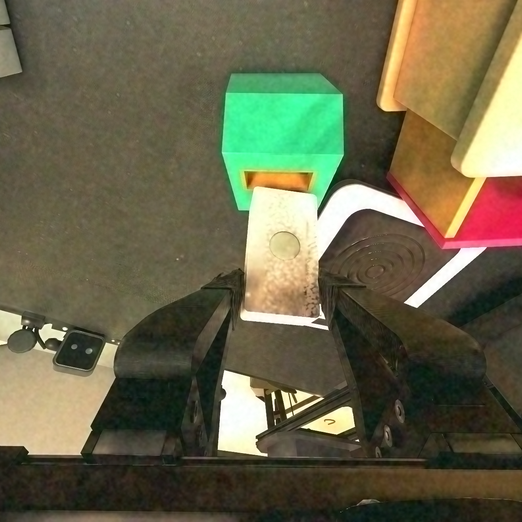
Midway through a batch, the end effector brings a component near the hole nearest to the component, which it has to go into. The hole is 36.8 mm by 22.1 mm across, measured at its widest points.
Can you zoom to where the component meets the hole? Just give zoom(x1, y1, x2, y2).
zoom(140, 160, 400, 420)
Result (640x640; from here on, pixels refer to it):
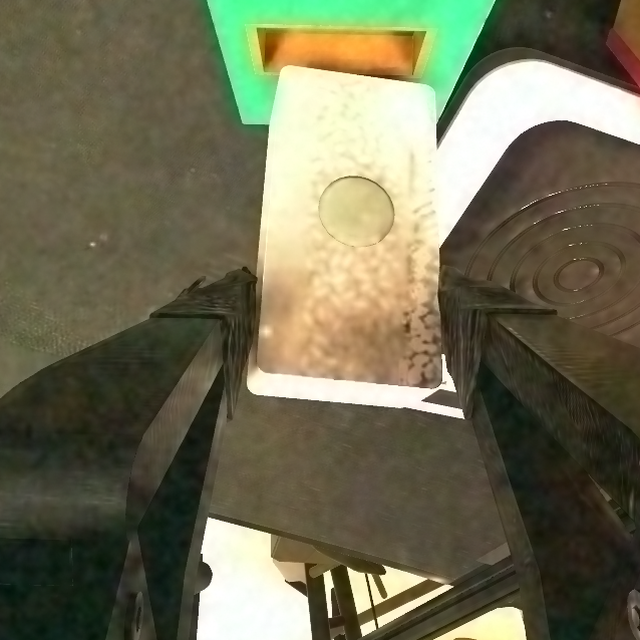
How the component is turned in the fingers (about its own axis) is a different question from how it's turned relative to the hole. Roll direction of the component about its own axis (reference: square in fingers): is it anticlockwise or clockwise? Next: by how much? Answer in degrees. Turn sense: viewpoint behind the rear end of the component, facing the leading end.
9 deg clockwise
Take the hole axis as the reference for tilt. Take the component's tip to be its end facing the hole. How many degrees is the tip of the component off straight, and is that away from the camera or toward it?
12°, away from the camera
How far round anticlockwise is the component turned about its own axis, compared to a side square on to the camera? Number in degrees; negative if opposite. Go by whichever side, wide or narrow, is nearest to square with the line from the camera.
-11
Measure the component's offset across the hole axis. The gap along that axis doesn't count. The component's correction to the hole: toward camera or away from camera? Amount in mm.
Toward camera, 9 mm.
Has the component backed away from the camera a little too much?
Yes
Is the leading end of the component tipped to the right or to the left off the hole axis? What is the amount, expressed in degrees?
1 deg right
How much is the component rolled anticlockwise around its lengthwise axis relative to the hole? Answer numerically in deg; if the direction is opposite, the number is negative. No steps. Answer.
-10
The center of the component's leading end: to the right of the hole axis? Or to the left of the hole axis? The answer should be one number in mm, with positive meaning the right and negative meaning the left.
3
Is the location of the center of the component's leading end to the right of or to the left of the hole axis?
right
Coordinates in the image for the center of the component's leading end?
(349, 101)
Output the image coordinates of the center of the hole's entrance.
(339, 53)
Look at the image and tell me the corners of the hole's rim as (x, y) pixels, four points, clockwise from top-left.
(256, 27), (426, 31), (412, 75), (263, 72)
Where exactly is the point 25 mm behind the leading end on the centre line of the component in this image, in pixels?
(345, 192)
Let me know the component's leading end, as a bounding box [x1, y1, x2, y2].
[271, 62, 434, 134]
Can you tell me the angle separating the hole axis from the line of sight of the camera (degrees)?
63
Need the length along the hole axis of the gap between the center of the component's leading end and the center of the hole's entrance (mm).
8
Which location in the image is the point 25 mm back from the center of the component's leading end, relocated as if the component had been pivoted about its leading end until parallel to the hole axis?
(346, 201)
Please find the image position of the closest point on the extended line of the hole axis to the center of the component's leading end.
(338, 86)
